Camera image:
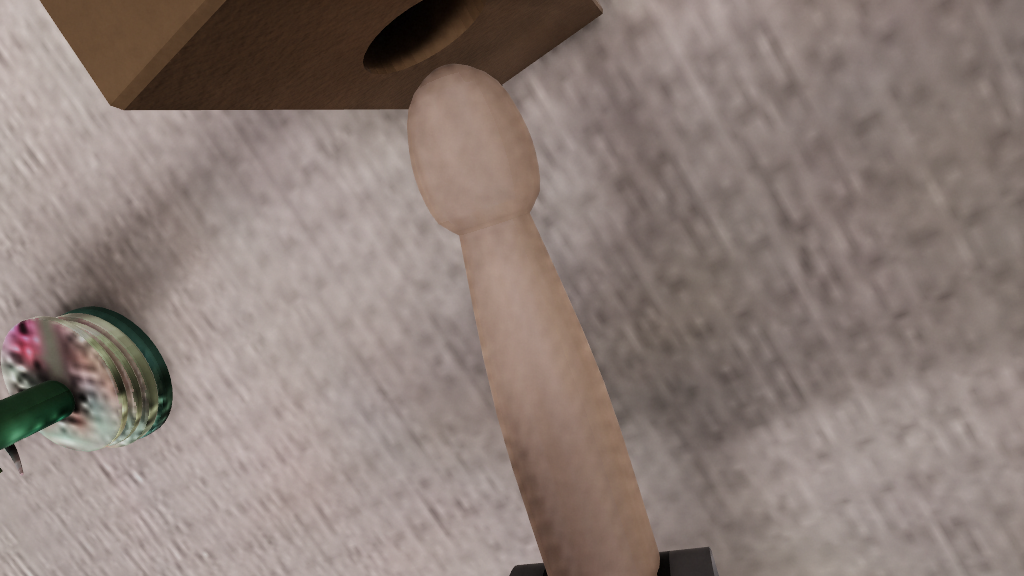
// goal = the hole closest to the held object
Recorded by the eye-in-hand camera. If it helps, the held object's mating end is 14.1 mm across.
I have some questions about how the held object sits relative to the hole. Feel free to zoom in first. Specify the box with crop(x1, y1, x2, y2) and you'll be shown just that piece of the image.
crop(230, 0, 790, 560)
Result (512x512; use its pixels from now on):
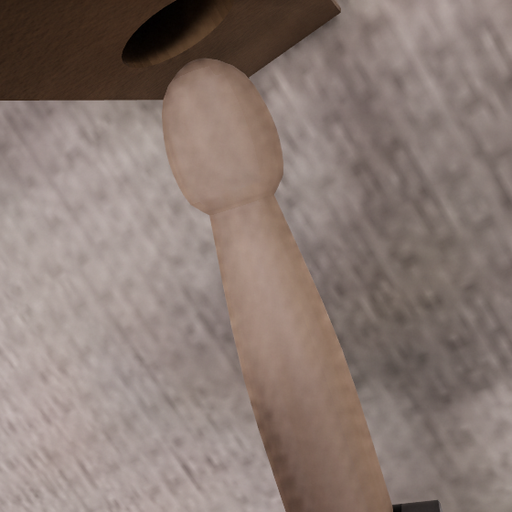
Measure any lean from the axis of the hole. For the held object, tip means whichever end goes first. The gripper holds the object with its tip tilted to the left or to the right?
The tip is tilted to the right.
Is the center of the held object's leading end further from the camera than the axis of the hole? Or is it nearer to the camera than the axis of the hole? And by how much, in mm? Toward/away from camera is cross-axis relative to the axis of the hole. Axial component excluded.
1.7 mm further
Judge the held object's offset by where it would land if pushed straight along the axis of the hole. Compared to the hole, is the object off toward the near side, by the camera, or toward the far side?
Toward the far side, 1.7 mm.
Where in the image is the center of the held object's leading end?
(196, 63)
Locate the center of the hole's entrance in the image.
(178, 30)
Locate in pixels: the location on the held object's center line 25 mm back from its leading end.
(257, 255)
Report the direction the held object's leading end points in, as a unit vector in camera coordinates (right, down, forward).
[-0.30, -0.94, -0.15]
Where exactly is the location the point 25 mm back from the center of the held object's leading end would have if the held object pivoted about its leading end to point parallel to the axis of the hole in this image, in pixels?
(296, 239)
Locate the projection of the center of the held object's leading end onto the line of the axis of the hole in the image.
(195, 59)
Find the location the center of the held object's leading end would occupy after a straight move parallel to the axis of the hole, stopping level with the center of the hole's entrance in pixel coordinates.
(180, 35)
